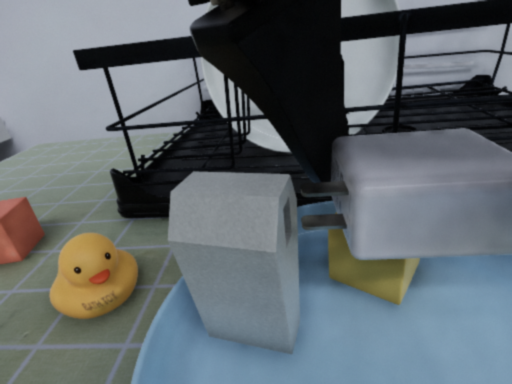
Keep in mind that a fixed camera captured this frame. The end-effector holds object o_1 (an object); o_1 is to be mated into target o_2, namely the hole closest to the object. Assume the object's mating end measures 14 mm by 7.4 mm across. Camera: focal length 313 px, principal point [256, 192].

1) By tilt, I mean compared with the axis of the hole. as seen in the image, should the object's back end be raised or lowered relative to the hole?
it should be lowered.

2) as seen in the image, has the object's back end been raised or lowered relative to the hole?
it's been raised.

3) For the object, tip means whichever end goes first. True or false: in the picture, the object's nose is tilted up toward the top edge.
False

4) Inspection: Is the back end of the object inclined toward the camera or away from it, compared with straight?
The back end is inclined 13° away from the camera.

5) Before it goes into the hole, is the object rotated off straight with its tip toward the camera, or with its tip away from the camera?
It's rotated with its tip toward the camera.

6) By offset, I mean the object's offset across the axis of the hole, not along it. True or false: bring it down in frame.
True

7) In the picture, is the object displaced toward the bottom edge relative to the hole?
No
